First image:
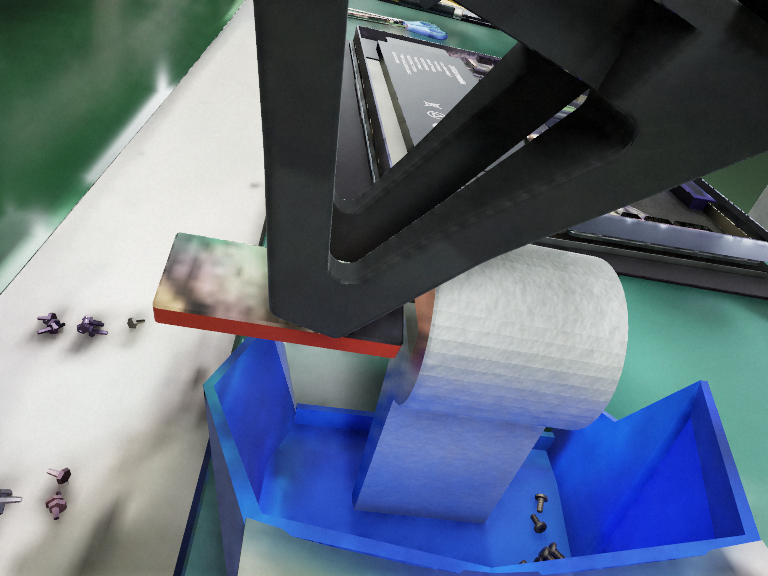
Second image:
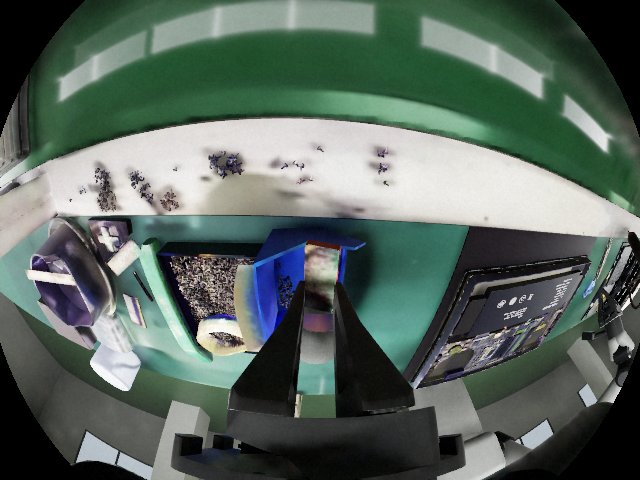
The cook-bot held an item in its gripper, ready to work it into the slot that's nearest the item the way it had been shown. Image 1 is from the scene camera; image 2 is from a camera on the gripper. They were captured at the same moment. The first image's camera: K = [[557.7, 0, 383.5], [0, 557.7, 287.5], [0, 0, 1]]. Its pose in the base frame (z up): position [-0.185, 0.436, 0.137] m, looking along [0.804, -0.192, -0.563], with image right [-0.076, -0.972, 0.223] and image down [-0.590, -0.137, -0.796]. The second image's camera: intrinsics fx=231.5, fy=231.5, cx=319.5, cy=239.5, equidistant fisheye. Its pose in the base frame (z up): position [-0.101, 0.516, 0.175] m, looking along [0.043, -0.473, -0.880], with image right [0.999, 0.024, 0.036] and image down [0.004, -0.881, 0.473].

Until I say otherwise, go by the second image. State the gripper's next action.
Roll the item 17.9° anticlockwise, as seen from its back end. Then slide it straight in.

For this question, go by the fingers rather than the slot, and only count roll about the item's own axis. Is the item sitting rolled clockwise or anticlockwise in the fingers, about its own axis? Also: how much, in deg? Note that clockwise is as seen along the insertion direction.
15.8° clockwise

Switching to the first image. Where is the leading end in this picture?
(400, 314)

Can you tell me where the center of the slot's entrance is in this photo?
(410, 314)

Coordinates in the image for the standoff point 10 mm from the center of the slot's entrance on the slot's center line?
(363, 307)

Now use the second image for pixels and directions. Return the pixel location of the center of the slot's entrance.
(318, 309)

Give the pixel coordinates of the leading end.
(318, 307)

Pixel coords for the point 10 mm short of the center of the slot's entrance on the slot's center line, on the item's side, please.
(319, 298)

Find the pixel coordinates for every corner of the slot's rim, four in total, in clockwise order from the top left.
(303, 305), (333, 306), (334, 314), (303, 313)

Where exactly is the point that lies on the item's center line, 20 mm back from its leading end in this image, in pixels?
(320, 284)

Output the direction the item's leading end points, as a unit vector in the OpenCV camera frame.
[-0.05, 0.87, 0.49]

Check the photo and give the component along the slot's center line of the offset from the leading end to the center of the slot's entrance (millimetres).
2.2

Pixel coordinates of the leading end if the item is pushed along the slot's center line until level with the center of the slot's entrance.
(318, 309)

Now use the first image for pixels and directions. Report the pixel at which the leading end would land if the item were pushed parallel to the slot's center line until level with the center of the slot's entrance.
(410, 315)
